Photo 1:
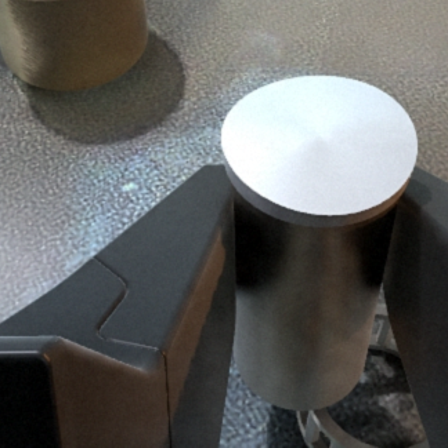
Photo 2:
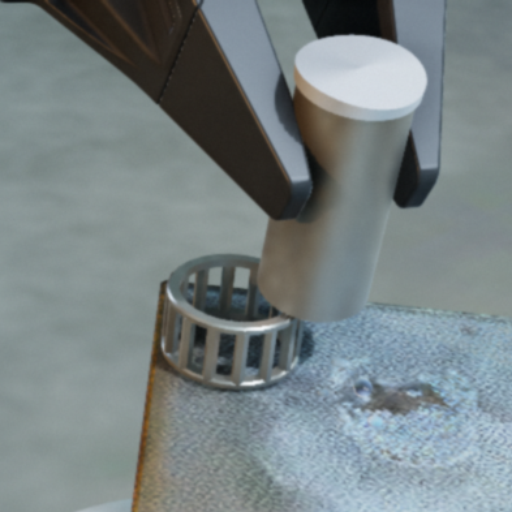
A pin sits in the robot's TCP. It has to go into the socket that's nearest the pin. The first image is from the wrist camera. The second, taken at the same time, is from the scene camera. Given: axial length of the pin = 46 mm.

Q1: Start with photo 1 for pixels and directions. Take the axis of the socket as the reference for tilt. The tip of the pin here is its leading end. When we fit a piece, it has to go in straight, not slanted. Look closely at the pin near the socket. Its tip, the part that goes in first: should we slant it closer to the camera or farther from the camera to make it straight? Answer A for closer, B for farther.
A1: B

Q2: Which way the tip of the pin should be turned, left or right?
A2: It should be turned to the left.

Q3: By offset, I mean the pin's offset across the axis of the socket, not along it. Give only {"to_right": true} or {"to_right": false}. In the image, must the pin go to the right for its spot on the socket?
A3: {"to_right": true}

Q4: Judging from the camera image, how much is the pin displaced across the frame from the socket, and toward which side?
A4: 13.1 mm toward the left
